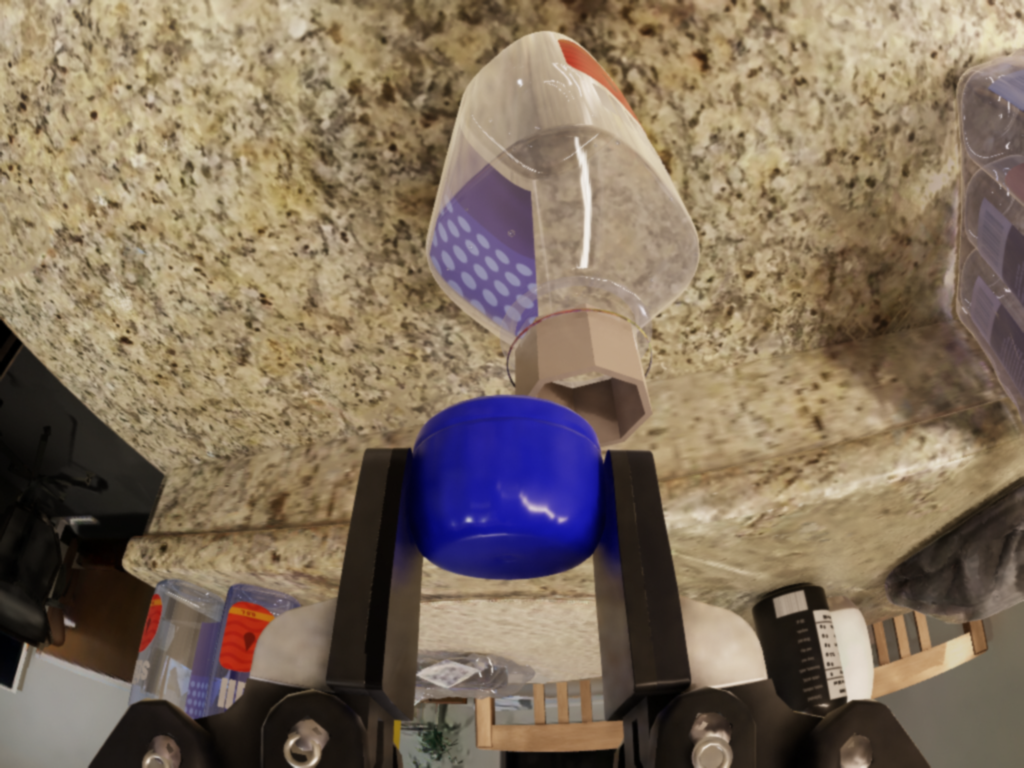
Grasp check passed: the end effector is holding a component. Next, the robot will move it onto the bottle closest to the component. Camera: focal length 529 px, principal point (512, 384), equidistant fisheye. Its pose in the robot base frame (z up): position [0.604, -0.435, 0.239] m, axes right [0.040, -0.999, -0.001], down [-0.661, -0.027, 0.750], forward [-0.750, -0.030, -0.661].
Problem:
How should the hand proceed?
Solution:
Tilt the component's back end 4° to the near side, pivoting on its leading end. Shift the component 14.5 mm right and 5.9 mm to the far side. Then push it straight on.
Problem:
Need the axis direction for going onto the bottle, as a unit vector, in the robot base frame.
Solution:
[0.00, 0.00, -1.00]
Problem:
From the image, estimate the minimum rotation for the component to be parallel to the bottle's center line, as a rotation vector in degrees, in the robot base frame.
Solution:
[-1, 4, 0]
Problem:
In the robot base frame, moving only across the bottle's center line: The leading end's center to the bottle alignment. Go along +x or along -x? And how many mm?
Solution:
4.0 mm -x
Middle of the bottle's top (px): (585, 413)
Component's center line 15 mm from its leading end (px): (507, 526)
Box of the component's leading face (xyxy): [416, 391, 597, 484]
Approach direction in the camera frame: [0.00, -0.75, 0.66]
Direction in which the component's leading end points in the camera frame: [-0.01, -0.80, 0.60]
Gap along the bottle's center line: 10.4 mm
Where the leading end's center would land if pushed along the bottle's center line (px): (507, 397)
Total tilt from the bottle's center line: 4°
